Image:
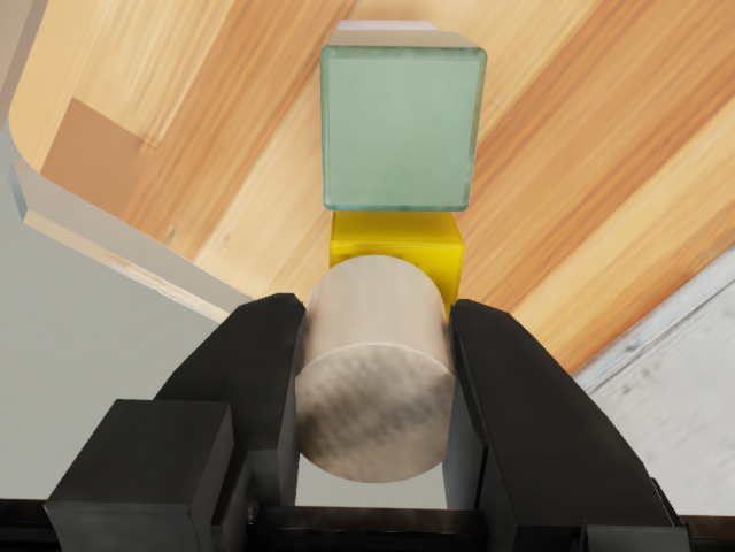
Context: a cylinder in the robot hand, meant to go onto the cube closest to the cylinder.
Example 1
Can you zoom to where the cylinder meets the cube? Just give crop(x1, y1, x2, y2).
crop(230, 120, 550, 440)
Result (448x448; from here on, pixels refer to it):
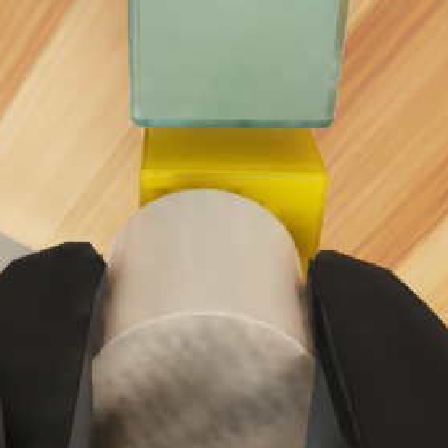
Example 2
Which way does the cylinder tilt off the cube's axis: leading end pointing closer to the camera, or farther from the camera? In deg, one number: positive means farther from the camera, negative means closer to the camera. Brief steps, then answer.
Leading end at (202, 275)
30 mm back along its center line: (203, 419)
If it were straight, that would be at (208, 431)
The difference has a component of 12.5 px closer to the camera
At about 6.4 px/mm, that's 12.5 / 6.4 = 2.0 mm
Its back end leans asin(2.0 / 30) = 4° that way, so its leading end points farther from the camera
=> 4
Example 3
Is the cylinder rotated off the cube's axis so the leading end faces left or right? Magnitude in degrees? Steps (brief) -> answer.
Leading end at (202, 275)
30 mm back along its center line: (203, 419)
If it were straight, that would be at (208, 431)
The difference has a component of 4.0 px left
At about 8.98 px/mm, that's 4.0 / 8.98 = 0.4 mm
Its back end leans asin(0.4 / 30) = 1° that way, so its leading end points right
=> right, 1°
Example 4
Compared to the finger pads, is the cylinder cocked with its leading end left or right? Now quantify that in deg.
0°
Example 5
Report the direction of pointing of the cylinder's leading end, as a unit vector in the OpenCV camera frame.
[0.01, -0.46, 0.89]
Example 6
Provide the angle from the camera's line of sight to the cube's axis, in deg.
34°
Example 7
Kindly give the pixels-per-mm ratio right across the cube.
6.5
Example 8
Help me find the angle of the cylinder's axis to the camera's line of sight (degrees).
32°
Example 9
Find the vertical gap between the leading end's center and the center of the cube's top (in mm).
5.7 mm
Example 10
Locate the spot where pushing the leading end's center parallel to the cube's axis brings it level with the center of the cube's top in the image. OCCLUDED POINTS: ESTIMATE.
(201, 254)
